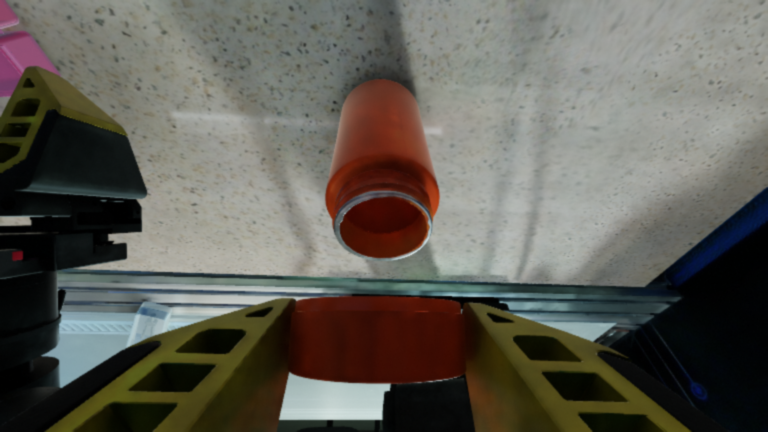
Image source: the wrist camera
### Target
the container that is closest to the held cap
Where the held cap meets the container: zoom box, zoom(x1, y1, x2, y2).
zoom(200, 82, 550, 432)
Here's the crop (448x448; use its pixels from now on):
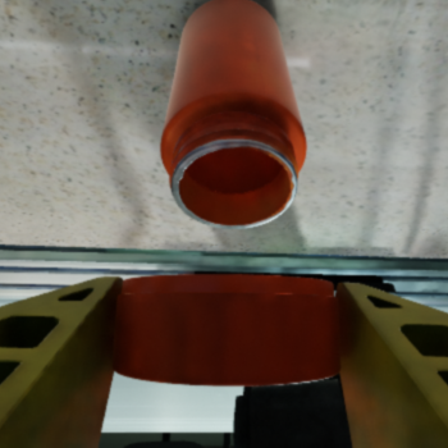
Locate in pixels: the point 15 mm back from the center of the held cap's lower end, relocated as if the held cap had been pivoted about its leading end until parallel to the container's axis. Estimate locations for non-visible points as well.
[228, 346]
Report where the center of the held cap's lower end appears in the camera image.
[228, 283]
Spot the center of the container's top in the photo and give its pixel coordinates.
[234, 191]
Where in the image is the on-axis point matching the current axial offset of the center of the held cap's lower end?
[237, 294]
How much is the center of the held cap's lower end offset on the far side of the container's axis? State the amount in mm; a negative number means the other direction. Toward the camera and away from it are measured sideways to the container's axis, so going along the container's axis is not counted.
-5.6
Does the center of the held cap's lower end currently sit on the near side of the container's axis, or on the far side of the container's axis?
Near side
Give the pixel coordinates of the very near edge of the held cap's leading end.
[224, 273]
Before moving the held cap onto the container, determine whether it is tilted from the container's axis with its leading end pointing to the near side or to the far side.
Near side
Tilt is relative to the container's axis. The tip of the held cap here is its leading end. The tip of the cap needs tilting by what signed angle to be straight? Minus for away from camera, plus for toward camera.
-26°
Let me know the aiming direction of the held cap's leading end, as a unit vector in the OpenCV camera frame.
[0.01, -0.94, 0.35]
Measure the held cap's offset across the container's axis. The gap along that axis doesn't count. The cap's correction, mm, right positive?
2.1 mm
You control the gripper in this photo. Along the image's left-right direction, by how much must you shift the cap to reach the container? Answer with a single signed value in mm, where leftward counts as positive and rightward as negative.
-2.1 mm
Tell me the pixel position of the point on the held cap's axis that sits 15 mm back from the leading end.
[227, 351]
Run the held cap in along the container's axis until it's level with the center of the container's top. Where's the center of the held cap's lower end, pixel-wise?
[227, 178]
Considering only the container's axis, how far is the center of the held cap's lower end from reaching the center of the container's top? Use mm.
36.4 mm
